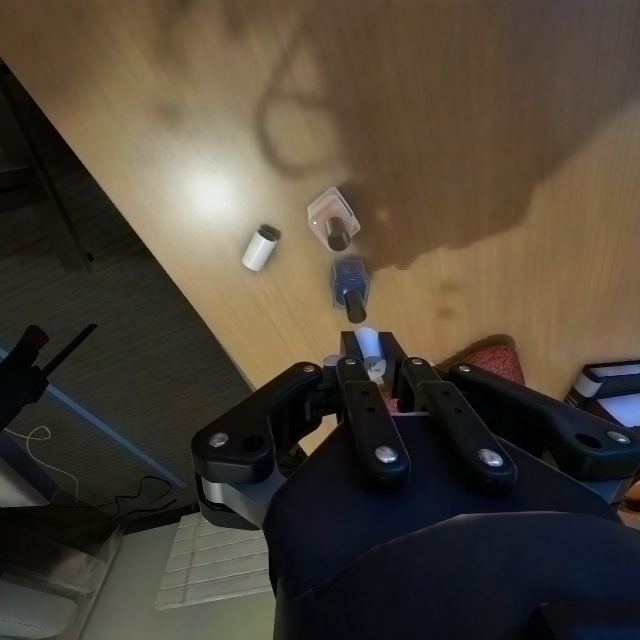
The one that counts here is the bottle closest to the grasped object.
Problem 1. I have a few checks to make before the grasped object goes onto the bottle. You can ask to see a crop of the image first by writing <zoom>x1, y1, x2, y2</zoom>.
<zoom>300, 270, 410, 380</zoom>
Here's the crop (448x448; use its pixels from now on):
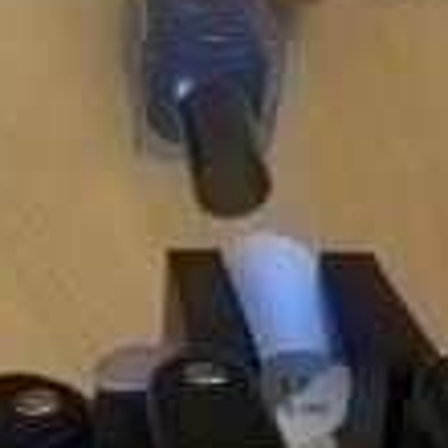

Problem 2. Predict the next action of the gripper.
Tilt the grasped object's rear end 5 degrees farther from the camera, pivoting on its leading end. Shift the grasped object 0.2 cm closer to the camera. Then push it straight on.
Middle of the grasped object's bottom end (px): (261, 281)
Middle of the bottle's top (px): (232, 186)
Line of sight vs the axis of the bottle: 35 degrees
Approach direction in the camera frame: [-0.05, -0.57, 0.82]
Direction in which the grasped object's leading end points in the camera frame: [-0.01, -0.50, 0.87]
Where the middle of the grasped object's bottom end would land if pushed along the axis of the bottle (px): (237, 194)
